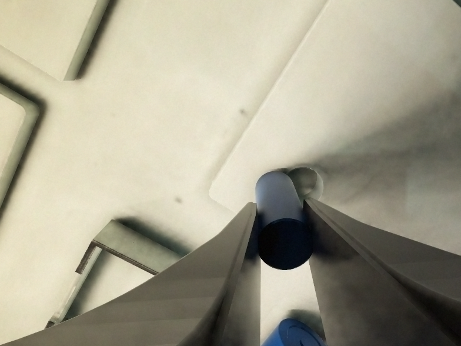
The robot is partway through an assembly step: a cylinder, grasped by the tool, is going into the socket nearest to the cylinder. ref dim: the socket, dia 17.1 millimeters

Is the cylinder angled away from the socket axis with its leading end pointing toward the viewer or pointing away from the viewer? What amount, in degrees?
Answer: 1 degree away
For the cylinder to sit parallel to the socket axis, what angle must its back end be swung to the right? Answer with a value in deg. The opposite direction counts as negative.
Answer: -1
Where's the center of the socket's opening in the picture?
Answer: (301, 188)
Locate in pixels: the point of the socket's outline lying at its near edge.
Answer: (296, 168)
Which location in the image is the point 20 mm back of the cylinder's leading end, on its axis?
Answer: (278, 207)
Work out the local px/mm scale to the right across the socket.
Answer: 2.5
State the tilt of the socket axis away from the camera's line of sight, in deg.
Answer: 20
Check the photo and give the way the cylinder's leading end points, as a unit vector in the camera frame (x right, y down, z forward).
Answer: [-0.04, -0.36, 0.93]
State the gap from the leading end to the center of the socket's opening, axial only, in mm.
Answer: 1
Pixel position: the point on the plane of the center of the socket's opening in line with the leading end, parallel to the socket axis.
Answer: (274, 188)
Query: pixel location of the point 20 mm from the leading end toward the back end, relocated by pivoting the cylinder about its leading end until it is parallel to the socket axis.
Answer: (277, 208)
